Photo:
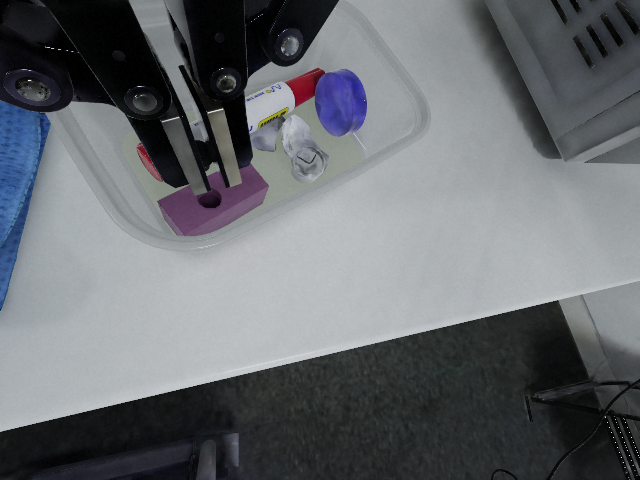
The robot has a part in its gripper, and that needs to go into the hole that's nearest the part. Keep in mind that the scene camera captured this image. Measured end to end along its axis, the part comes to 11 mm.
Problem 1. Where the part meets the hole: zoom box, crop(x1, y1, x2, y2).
crop(160, 140, 260, 240)
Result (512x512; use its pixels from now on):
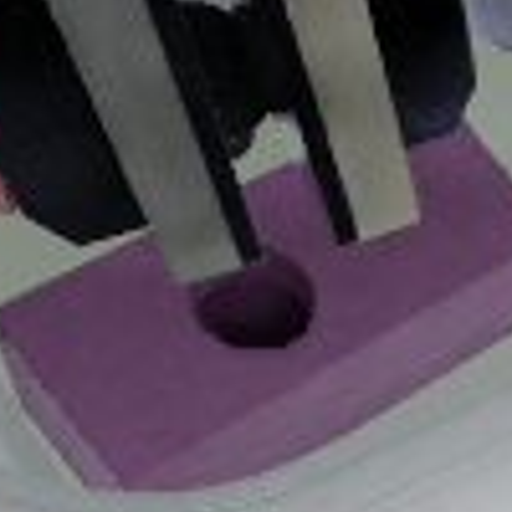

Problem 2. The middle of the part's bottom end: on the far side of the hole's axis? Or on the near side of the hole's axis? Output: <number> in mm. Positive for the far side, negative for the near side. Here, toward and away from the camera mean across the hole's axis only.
4.7

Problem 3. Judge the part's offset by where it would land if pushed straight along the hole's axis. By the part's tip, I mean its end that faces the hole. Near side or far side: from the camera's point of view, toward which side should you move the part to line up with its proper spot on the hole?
Near side

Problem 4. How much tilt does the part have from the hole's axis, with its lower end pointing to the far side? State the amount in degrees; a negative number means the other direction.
3

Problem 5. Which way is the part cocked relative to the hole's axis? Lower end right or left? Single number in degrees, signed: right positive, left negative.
5

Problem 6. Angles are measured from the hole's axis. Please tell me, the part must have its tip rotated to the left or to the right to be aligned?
To the left.

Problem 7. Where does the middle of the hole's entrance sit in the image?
[252, 297]

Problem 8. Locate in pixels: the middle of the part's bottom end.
[216, 135]

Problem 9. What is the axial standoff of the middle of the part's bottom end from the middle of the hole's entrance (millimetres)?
19.9 mm

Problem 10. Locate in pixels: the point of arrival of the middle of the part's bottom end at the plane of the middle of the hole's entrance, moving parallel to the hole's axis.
[222, 251]

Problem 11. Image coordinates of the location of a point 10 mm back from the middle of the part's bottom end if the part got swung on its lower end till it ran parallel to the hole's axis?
[212, 62]
